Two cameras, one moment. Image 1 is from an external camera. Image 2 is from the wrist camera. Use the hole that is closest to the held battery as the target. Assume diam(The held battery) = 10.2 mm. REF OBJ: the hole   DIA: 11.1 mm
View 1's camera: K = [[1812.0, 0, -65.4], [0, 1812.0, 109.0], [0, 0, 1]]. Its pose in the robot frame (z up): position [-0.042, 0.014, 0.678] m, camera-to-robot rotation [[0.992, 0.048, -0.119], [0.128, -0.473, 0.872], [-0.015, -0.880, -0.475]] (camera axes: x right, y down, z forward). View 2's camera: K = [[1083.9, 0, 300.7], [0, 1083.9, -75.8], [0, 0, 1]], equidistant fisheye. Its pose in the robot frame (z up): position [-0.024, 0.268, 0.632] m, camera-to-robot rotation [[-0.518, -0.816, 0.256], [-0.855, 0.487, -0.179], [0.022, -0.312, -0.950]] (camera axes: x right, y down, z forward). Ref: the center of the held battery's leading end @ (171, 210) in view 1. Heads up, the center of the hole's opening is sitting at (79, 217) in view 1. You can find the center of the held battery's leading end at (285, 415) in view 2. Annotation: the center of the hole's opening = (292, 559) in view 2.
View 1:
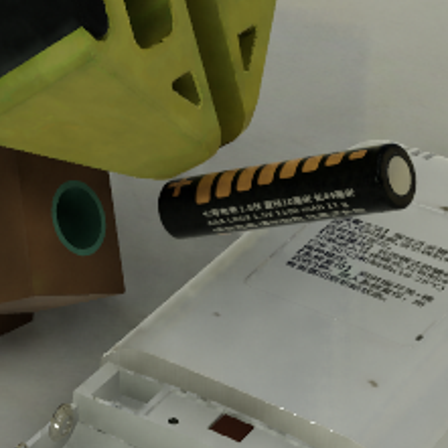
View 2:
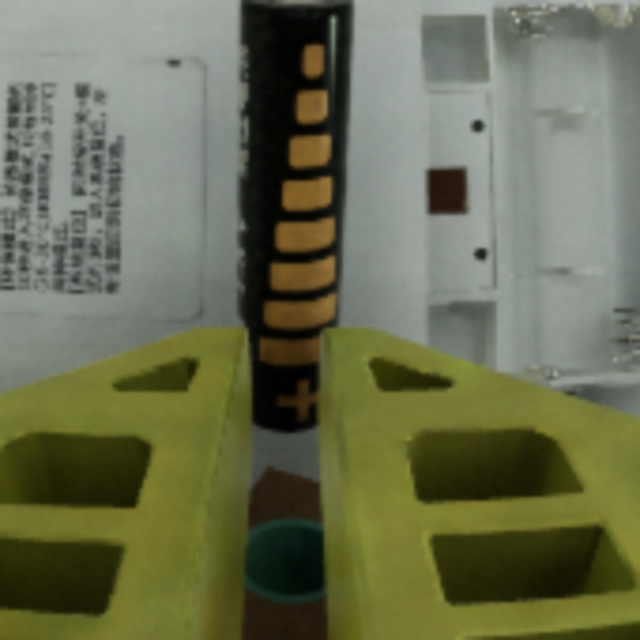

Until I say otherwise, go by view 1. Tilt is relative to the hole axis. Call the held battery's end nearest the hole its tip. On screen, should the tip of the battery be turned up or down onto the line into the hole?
down
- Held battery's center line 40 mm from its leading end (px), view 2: (295, 44)
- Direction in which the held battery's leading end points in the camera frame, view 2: [-0.03, 0.98, 0.17]
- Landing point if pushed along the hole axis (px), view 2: (285, 541)
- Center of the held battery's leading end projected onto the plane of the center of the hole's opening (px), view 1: (88, 230)
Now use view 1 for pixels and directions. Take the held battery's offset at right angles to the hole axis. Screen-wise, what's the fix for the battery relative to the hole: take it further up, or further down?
Take it further up on the screen.
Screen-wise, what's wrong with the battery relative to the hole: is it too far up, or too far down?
It's too far down on the screen.
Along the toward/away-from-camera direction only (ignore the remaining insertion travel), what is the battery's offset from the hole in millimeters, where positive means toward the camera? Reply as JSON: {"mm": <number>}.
{"mm": -2}
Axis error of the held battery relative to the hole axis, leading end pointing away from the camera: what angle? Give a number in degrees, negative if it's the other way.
0
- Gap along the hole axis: 19 mm
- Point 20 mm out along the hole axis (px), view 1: (164, 196)
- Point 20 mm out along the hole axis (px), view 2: (294, 427)
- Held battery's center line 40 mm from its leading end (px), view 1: (373, 179)
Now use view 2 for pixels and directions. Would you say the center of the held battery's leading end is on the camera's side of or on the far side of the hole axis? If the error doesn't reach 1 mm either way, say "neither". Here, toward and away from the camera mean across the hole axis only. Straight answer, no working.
Far side
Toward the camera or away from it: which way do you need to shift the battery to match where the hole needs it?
Toward
